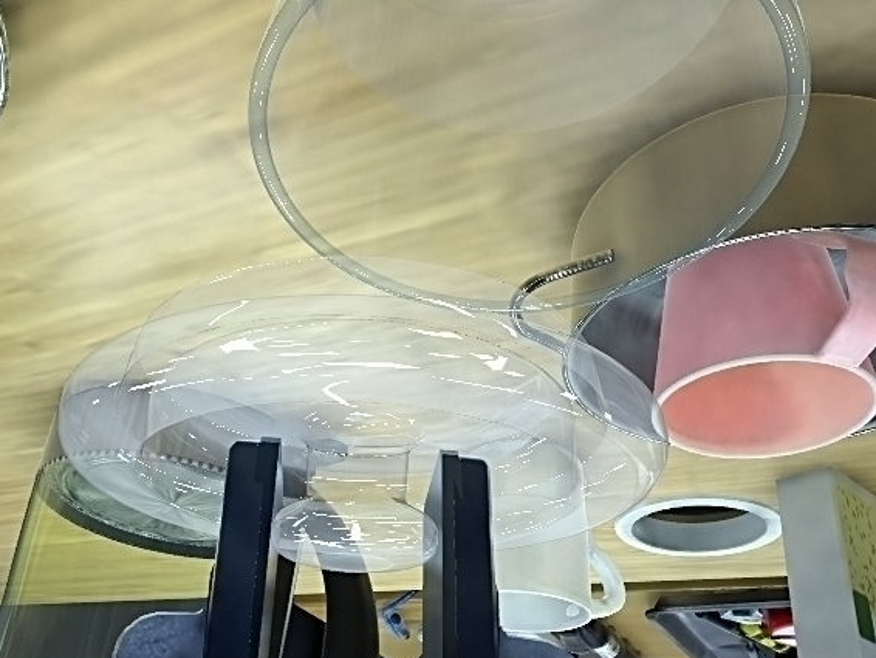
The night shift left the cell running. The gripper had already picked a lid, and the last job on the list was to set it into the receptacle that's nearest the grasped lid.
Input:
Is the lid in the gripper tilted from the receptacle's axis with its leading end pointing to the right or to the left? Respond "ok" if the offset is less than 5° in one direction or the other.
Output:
ok
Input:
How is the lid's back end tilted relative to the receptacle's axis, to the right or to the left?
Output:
right
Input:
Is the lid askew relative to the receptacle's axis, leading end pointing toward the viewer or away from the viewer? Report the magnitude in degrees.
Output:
toward, 6°
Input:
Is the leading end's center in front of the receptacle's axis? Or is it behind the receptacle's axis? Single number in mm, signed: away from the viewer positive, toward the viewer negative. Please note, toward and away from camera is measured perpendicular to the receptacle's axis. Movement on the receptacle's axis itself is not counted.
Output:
11.8
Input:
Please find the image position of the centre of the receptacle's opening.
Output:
(509, 160)
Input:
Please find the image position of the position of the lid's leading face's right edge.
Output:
(589, 384)
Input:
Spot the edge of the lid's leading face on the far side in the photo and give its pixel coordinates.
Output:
(367, 455)
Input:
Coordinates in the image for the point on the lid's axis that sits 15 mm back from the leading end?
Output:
(357, 467)
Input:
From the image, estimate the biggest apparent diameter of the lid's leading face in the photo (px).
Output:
458 px
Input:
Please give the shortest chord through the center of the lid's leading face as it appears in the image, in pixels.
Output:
203 px
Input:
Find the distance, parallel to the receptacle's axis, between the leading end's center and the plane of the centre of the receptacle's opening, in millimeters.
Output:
36.2 mm
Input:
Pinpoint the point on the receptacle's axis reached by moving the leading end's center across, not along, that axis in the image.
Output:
(502, 346)
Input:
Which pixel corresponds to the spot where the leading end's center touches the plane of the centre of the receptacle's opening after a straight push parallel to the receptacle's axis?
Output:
(383, 204)
